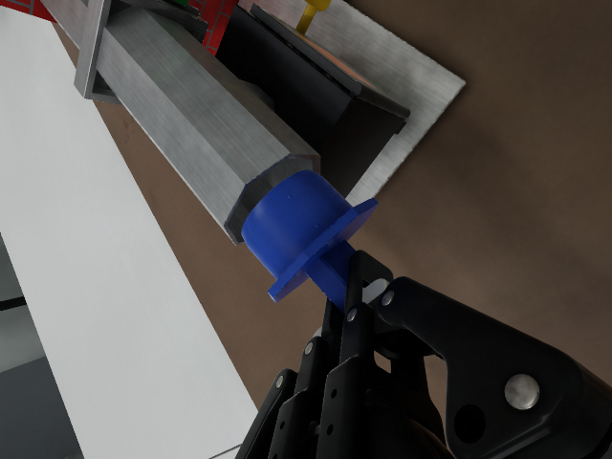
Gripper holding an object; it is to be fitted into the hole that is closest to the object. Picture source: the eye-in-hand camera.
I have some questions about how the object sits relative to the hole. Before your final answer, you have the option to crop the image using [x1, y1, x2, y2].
[180, 100, 410, 330]
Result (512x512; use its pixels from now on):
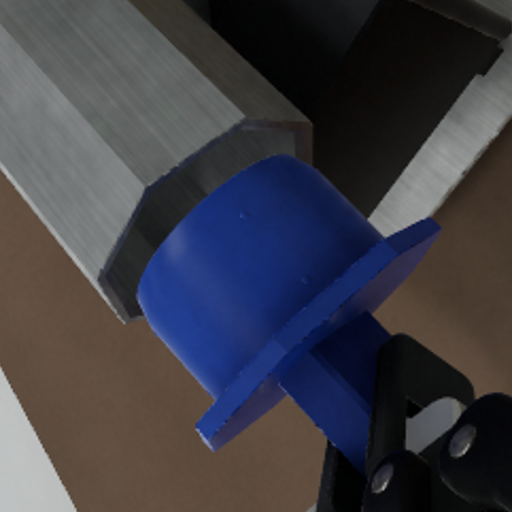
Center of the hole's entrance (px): [216, 226]
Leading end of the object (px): [219, 233]
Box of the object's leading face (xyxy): [135, 151, 297, 307]
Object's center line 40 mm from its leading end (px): [348, 369]
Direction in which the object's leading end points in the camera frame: [-0.68, -0.71, 0.19]
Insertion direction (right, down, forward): [-0.64, -0.69, 0.34]
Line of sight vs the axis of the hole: 63.0°
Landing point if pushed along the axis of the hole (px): [206, 218]
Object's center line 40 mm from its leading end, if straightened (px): [343, 368]
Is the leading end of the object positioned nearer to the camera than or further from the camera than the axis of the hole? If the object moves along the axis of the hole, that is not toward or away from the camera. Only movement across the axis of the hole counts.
Nearer
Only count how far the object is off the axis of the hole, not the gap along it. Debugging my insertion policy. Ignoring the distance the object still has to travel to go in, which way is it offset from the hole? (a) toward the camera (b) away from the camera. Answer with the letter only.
a
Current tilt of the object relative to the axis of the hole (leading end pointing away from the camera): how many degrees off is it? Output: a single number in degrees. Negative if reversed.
-9.2
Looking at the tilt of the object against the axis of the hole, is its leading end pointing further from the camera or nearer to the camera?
Nearer
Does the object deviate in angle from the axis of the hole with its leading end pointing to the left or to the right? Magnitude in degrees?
Left, 0.7°
